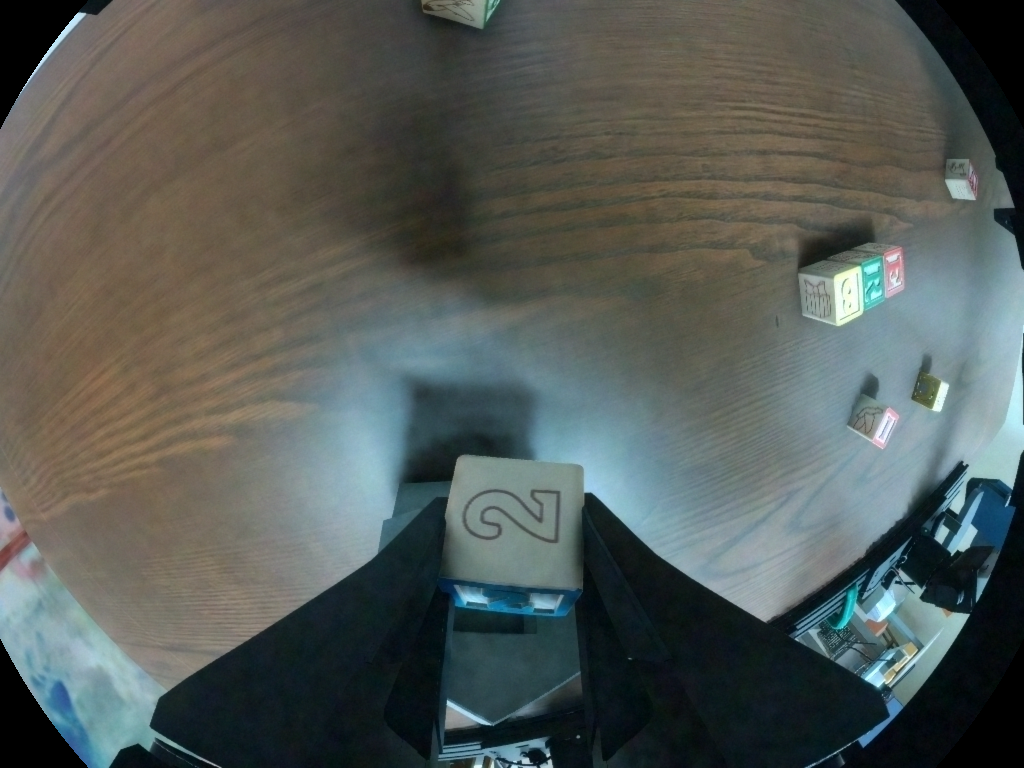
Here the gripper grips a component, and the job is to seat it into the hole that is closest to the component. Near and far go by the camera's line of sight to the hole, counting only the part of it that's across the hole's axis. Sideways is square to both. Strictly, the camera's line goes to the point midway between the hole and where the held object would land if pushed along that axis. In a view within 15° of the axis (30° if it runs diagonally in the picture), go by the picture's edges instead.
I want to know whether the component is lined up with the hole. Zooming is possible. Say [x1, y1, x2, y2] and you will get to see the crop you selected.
[380, 450, 590, 660]
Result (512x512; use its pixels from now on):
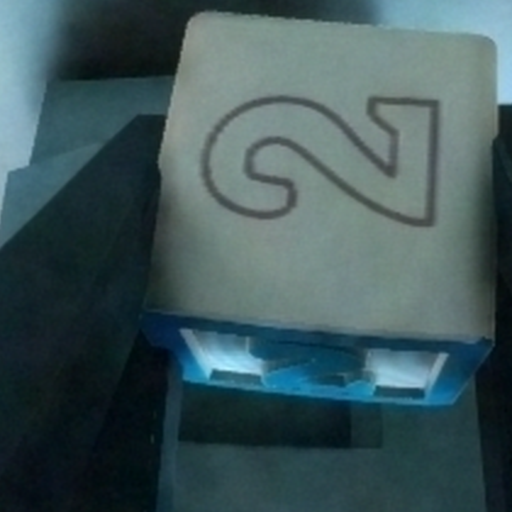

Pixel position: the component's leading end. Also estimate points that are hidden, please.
(325, 270)

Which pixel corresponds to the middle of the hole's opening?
(274, 346)

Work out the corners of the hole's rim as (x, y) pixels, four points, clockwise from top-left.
(171, 242), (372, 258), (383, 448), (161, 439)

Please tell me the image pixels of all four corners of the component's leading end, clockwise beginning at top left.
(216, 142), (460, 163), (450, 407), (174, 380)

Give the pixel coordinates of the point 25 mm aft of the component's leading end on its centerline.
(327, 186)

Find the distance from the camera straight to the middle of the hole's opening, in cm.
14.6 cm

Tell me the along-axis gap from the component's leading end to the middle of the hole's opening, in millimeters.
36 mm

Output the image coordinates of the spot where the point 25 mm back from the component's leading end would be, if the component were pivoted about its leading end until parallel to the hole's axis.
(386, 169)

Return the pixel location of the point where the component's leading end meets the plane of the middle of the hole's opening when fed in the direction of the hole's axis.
(268, 361)

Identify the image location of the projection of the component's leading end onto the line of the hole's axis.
(331, 252)

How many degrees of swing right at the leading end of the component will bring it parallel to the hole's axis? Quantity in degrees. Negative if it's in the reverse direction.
-9

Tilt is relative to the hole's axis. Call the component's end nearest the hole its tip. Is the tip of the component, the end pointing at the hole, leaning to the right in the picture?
Yes

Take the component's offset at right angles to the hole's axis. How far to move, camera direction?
3 mm away from the camera.

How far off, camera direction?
3 mm too close to the camera.

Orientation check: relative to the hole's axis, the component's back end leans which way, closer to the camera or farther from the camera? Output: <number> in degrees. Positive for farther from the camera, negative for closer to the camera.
-10

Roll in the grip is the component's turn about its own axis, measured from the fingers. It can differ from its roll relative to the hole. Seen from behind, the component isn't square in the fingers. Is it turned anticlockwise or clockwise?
clockwise

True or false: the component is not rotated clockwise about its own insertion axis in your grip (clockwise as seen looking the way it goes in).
False

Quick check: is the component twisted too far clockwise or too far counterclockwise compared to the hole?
clockwise

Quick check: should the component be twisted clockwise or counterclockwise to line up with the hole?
counterclockwise
